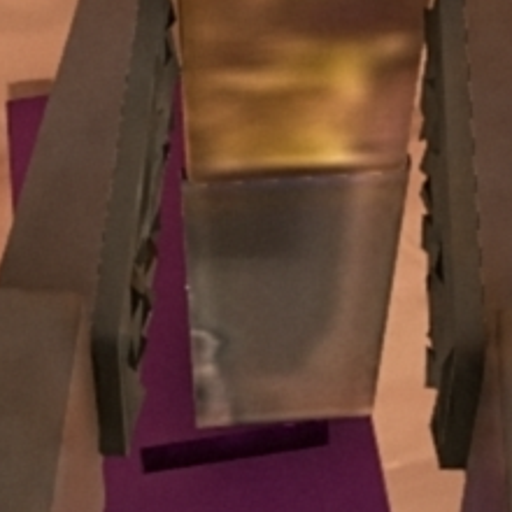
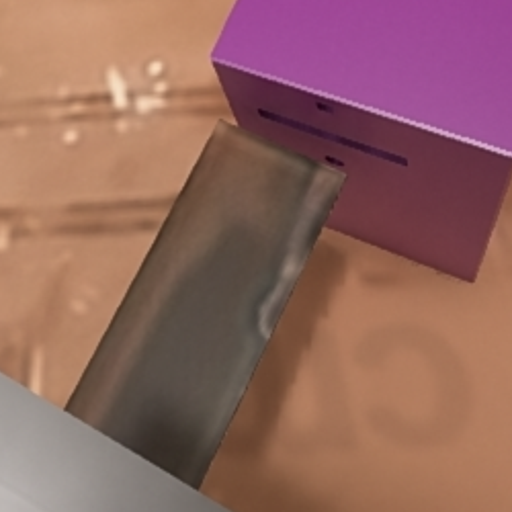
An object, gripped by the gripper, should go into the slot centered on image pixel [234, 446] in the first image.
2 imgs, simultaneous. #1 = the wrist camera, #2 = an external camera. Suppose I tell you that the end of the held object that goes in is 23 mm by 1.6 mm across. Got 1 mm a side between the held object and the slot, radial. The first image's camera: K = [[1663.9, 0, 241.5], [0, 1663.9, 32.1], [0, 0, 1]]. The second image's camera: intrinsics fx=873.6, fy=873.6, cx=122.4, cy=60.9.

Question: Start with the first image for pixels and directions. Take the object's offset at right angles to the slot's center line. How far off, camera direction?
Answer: 2 mm too far from the camera.

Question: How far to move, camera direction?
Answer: 2 mm toward the camera.

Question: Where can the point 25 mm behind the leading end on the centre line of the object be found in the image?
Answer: (288, 331)

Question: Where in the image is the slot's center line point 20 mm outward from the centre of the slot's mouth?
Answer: (224, 380)

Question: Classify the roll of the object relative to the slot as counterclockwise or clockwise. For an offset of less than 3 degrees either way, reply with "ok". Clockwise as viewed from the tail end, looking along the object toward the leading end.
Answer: clockwise

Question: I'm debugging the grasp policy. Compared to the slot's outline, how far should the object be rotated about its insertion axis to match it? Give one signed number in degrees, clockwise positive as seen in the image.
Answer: -4°

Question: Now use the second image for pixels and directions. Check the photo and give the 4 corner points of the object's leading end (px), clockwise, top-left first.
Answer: (220, 118), (346, 173), (346, 176), (221, 121)

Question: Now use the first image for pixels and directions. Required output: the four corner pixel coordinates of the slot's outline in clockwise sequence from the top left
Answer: (138, 447), (327, 418), (332, 444), (141, 474)

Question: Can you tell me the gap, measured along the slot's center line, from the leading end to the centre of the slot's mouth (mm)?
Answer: 4 mm

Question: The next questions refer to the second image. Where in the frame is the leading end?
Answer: (281, 146)

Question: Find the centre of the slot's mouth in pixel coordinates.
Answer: (330, 136)

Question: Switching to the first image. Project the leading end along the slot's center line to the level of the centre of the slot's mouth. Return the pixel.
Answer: (285, 428)

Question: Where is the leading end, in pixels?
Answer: (284, 416)

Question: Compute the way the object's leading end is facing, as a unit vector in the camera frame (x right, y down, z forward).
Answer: [0.00, 0.58, 0.81]

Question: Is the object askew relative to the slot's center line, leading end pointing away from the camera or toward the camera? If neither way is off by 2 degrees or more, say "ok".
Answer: ok

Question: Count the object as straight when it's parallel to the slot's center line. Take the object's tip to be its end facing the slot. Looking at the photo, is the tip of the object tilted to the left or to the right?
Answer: To the left.

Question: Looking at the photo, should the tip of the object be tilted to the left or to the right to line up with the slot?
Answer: To the right.

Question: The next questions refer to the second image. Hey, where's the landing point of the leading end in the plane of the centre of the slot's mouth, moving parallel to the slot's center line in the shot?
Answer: (290, 126)

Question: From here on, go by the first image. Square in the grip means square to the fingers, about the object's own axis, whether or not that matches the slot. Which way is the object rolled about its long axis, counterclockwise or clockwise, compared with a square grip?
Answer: counterclockwise

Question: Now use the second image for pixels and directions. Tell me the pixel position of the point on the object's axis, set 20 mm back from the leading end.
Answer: (227, 254)

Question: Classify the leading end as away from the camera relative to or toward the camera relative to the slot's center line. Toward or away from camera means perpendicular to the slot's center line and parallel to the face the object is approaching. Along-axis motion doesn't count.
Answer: away
